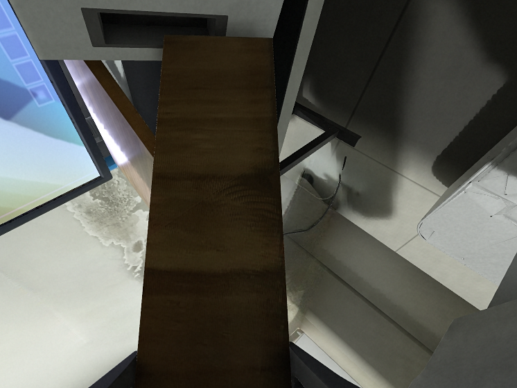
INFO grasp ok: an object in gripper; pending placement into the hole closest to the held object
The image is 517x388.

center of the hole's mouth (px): (161, 31)
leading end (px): (218, 47)
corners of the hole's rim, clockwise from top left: (96, 12), (216, 18), (213, 46), (105, 44)
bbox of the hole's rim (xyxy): [96, 12, 216, 46]
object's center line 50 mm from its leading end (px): (217, 114)
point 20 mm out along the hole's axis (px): (166, 53)
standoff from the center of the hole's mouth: 10 mm
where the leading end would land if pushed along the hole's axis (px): (214, 37)
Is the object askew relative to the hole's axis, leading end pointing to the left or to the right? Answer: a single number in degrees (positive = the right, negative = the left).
+15
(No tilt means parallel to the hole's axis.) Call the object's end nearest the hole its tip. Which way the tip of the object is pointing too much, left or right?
It points too much to the right.
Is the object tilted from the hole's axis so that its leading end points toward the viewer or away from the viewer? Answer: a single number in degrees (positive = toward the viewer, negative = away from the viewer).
+1
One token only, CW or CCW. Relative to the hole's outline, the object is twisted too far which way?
CCW
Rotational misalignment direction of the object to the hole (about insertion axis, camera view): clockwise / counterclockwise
counterclockwise
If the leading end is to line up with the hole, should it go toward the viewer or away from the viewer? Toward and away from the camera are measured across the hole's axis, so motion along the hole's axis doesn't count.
toward
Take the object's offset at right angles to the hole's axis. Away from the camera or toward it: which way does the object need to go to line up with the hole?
toward
